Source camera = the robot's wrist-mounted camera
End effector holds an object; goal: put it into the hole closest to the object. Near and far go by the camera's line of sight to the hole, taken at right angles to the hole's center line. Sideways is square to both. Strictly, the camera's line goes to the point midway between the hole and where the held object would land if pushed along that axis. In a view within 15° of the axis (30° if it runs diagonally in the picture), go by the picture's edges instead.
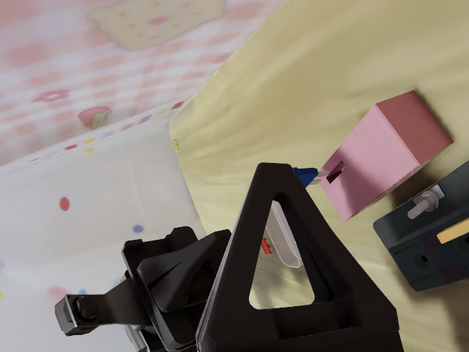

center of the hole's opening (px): (335, 172)
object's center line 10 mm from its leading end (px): (303, 179)
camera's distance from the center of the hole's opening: 15.8 cm
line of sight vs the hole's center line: 54°
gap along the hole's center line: 8.1 mm
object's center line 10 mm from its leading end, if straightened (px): (306, 185)
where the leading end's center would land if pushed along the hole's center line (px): (335, 171)
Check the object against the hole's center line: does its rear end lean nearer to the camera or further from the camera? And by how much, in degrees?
4° further
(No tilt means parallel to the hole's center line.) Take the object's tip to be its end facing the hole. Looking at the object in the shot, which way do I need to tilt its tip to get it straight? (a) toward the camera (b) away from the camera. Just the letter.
b
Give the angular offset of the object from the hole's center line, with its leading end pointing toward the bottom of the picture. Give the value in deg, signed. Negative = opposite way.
18
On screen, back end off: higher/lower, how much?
Higher, 18°
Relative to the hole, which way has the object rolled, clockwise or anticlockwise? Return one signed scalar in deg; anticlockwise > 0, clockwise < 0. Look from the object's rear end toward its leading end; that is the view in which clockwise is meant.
-1
